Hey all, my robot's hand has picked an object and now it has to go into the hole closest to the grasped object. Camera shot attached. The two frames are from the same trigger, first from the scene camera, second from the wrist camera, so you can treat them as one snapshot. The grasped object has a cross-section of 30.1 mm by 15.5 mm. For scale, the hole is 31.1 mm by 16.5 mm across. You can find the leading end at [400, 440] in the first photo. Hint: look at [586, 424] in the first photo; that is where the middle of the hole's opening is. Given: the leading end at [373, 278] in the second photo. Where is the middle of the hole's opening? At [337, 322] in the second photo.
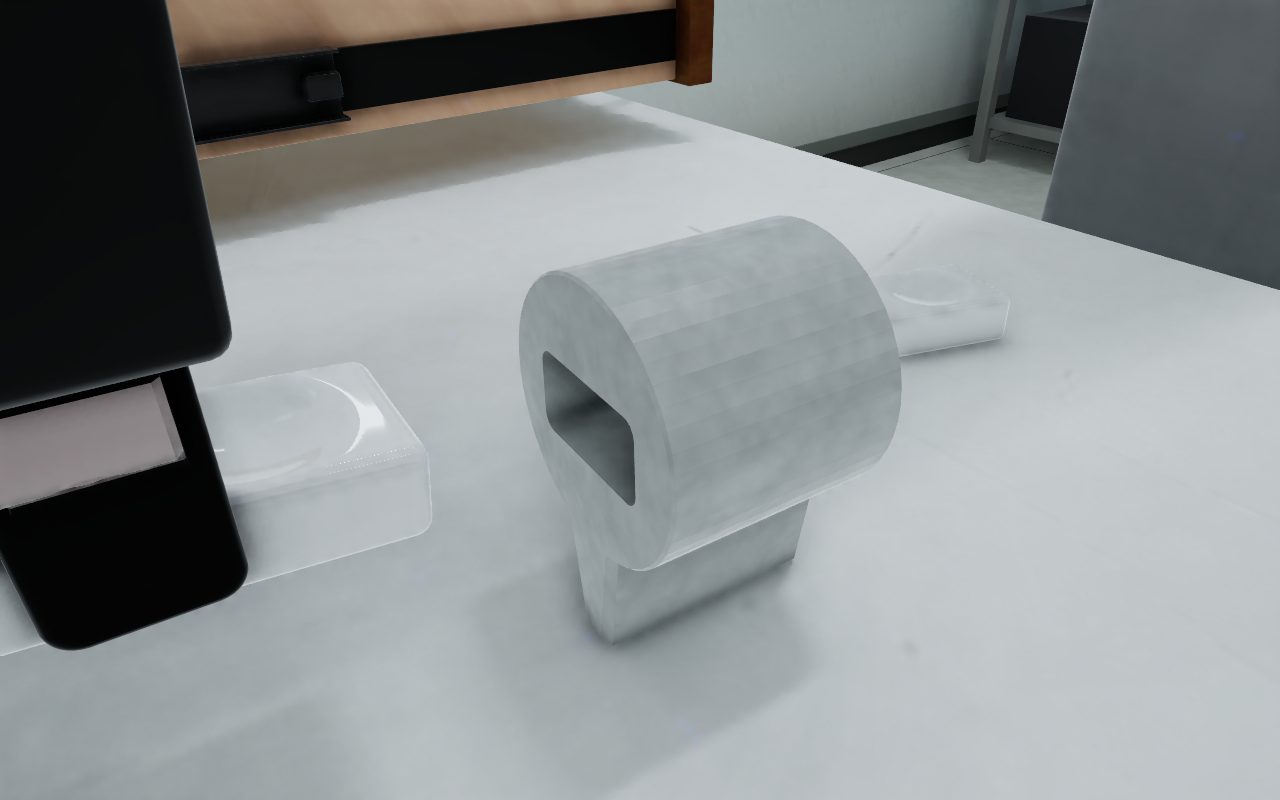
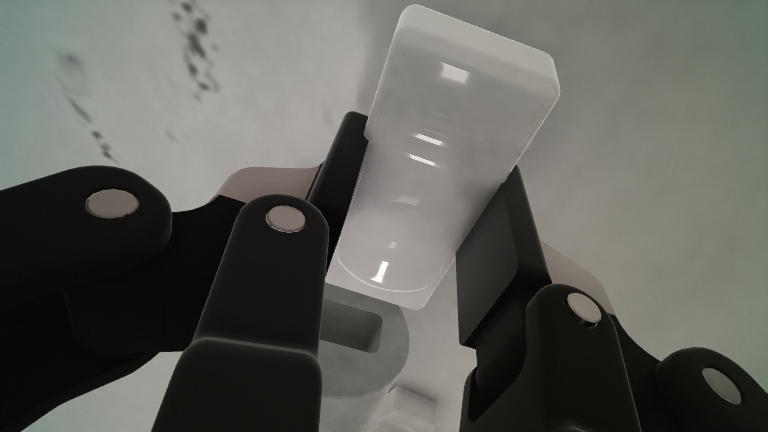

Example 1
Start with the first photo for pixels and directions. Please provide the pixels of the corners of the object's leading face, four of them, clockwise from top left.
[366, 356], [436, 450], [437, 533], [370, 433]
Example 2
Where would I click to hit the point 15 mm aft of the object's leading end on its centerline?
[298, 464]
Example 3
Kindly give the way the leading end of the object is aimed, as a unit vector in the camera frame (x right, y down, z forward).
[0.83, -0.20, 0.52]
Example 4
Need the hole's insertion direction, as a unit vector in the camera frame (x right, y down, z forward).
[0.85, -0.29, 0.45]
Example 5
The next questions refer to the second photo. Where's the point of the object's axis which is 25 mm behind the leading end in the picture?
[401, 219]
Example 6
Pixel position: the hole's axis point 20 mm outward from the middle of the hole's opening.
[353, 283]
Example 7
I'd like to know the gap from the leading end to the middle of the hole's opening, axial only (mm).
29.8
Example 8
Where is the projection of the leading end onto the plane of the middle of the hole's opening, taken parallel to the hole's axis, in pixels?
[346, 339]
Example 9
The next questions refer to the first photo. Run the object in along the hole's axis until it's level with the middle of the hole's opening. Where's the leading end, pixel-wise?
[572, 386]
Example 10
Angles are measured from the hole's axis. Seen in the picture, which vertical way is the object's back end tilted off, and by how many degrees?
Up, 5°
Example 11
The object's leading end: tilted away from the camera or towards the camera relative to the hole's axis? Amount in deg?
5 degrees away
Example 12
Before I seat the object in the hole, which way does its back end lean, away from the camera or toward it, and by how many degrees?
Toward the camera, by 5 degrees.
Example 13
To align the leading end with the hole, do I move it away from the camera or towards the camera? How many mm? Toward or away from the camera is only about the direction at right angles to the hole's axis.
0.1 mm towards
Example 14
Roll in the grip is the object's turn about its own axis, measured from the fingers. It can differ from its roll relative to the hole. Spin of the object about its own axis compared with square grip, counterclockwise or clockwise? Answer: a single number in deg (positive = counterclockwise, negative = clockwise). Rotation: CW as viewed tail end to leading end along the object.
-1
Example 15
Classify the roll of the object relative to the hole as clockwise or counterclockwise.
clockwise
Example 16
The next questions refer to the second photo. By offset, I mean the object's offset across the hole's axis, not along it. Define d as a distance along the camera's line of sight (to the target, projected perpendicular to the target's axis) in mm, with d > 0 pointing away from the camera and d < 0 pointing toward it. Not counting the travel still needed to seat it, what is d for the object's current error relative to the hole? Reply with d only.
-4.8
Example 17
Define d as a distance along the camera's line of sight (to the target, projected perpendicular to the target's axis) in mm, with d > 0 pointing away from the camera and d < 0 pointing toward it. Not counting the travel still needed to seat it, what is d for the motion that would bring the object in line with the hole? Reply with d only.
4.8
